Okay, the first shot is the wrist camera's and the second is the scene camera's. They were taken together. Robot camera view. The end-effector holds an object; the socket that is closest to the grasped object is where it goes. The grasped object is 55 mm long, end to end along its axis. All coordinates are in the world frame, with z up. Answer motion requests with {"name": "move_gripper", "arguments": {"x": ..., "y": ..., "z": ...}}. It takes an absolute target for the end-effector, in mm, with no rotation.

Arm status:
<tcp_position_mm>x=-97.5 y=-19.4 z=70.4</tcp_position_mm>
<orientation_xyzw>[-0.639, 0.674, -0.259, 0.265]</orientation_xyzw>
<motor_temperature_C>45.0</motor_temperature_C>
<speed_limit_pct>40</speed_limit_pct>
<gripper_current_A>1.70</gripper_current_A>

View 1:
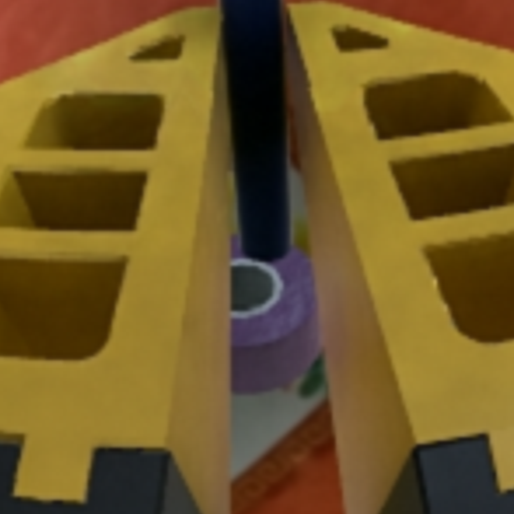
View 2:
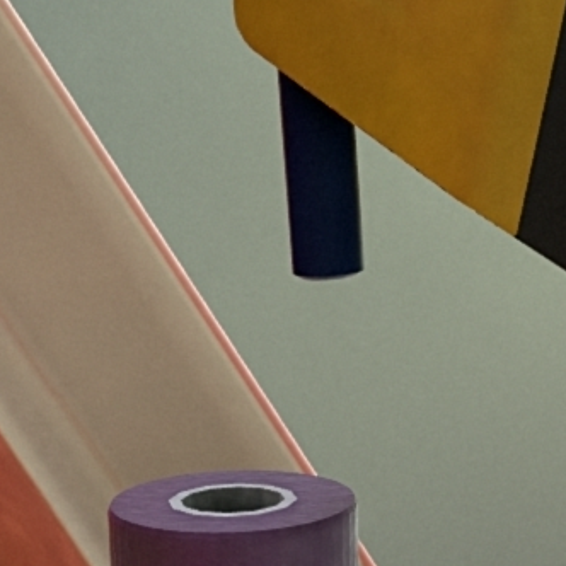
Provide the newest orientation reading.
[-0.639, 0.674, -0.259, 0.265]

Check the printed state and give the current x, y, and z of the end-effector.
x=-97.5 y=-19.4 z=70.4
